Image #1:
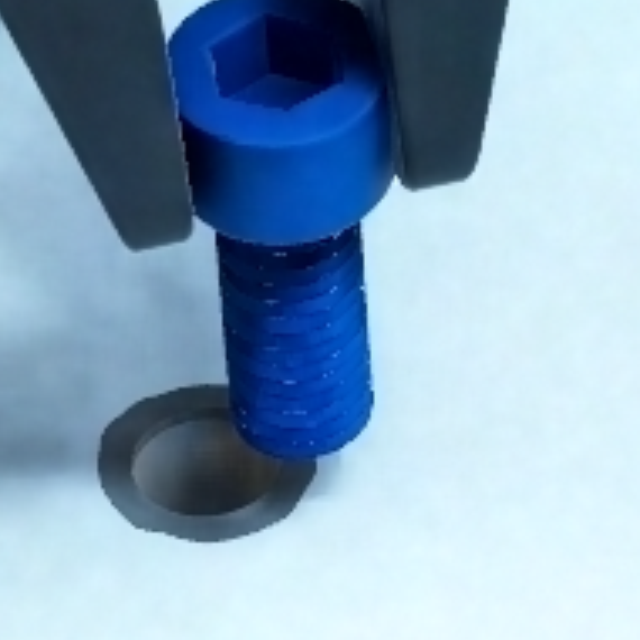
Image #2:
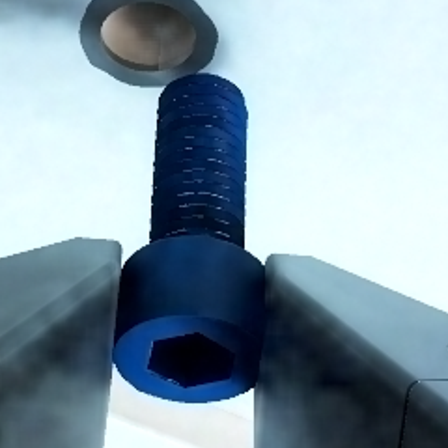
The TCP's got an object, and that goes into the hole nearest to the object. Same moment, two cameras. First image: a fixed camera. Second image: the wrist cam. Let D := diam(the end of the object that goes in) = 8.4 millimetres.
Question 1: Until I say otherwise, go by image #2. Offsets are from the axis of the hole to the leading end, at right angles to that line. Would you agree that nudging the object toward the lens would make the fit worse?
No
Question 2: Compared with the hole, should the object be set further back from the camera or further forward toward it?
Further forward
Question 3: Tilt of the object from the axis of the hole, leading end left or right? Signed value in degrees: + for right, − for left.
0.8
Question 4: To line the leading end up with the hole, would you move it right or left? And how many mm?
Left, 5.3 mm
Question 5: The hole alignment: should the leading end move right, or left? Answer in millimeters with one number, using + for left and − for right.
5.3
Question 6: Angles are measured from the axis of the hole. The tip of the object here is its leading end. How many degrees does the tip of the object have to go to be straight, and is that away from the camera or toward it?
2.5°, away from the camera
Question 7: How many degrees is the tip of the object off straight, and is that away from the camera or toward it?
2.5°, toward the camera
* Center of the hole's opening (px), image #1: [206, 461]
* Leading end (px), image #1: [302, 412]
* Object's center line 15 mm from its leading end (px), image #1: [288, 235]
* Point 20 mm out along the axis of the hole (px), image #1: [185, 216]
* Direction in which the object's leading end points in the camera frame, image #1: [0.06, 0.64, 0.77]
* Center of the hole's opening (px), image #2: [148, 37]
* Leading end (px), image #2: [203, 103]
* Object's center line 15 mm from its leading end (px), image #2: [196, 234]
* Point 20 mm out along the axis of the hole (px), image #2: [137, 200]
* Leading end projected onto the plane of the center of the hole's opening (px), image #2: [204, 63]
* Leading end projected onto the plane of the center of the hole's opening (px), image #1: [307, 476]
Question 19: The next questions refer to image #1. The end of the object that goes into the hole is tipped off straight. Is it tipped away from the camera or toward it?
away
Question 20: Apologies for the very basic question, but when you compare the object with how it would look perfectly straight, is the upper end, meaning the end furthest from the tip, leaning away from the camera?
No
